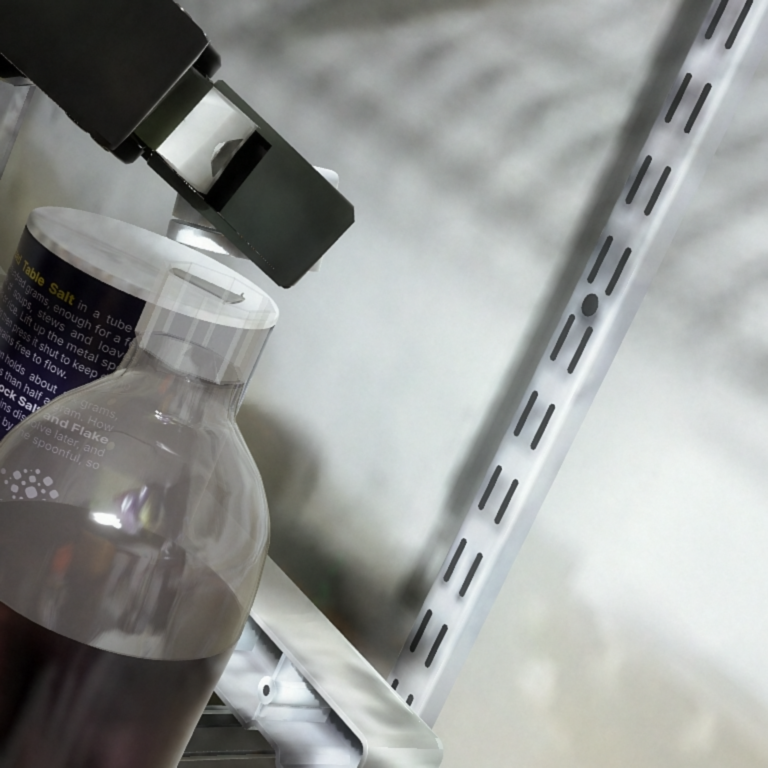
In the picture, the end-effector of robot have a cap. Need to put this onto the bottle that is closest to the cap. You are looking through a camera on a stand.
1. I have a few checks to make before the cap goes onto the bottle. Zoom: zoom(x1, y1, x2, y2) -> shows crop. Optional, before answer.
zoom(140, 160, 370, 390)
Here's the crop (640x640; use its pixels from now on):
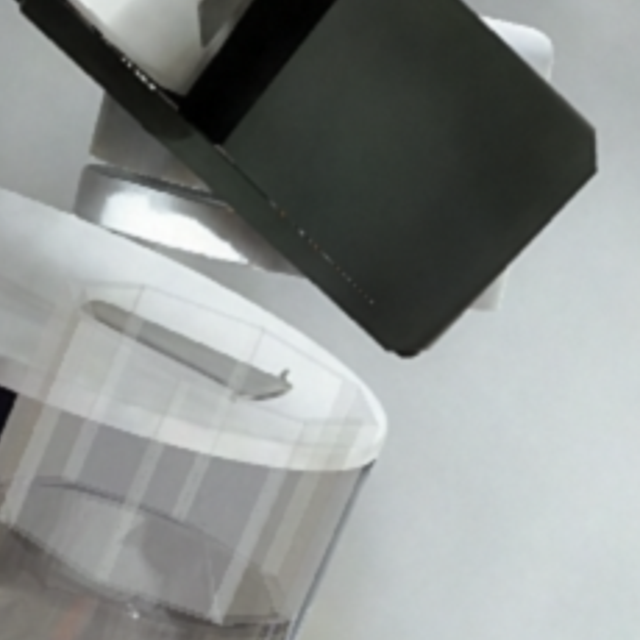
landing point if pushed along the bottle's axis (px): (223, 414)

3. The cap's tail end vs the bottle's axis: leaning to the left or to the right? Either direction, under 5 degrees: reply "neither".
left

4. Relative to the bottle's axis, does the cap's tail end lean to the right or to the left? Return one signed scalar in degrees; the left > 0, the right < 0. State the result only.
+10
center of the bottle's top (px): (223, 350)

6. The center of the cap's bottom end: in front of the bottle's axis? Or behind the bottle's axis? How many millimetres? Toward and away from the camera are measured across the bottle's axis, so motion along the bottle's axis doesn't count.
in front, 17.3 mm

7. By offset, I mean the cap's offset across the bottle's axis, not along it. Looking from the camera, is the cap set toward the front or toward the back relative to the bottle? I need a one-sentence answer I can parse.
It is set toward the front.
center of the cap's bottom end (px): (286, 263)
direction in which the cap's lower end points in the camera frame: [-0.22, 0.97, 0.11]
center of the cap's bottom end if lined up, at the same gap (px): (284, 206)

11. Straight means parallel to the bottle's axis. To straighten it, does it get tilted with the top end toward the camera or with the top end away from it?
Top toward

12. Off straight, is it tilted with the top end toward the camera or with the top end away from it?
Top away
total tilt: 14 degrees
